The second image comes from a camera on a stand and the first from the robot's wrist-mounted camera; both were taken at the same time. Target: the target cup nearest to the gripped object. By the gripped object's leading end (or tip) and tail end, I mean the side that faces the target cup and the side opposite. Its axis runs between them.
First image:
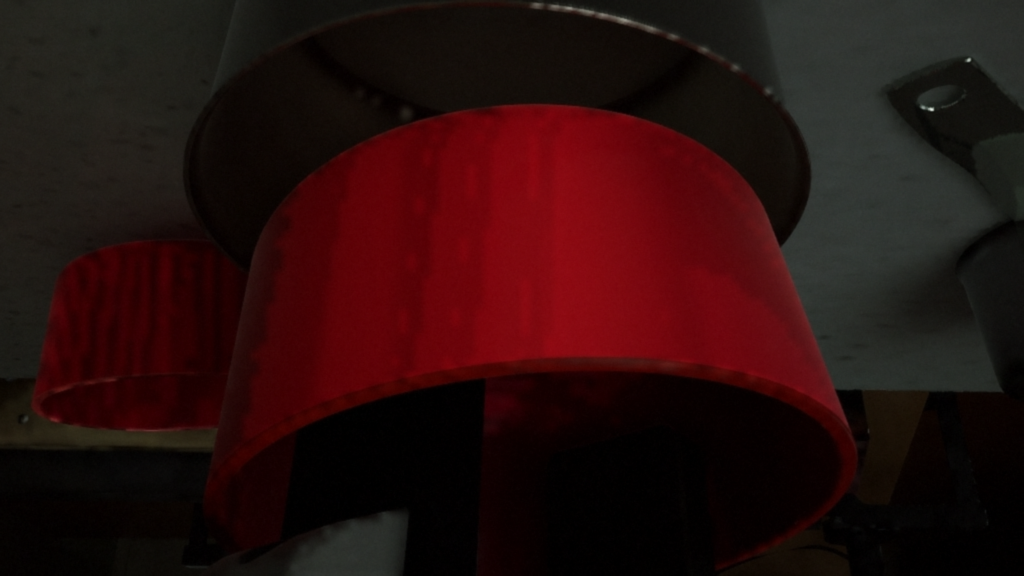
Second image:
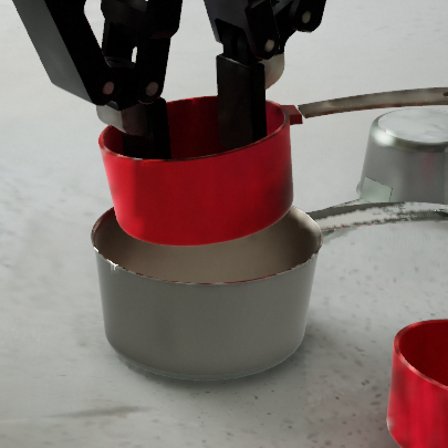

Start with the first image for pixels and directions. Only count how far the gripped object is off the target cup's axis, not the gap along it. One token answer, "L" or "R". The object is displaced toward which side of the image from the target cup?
R
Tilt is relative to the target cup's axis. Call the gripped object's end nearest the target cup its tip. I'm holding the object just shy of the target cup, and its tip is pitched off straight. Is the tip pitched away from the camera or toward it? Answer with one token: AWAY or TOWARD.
AWAY
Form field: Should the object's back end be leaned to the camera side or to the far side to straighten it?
The back end should be leaned 8° to the far side.
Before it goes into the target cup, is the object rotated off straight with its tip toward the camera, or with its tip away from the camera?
It's rotated with its tip away from the camera.
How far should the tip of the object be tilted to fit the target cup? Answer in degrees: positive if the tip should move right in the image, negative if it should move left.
+4°
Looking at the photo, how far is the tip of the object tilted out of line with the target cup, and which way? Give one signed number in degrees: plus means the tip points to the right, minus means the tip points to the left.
-4°
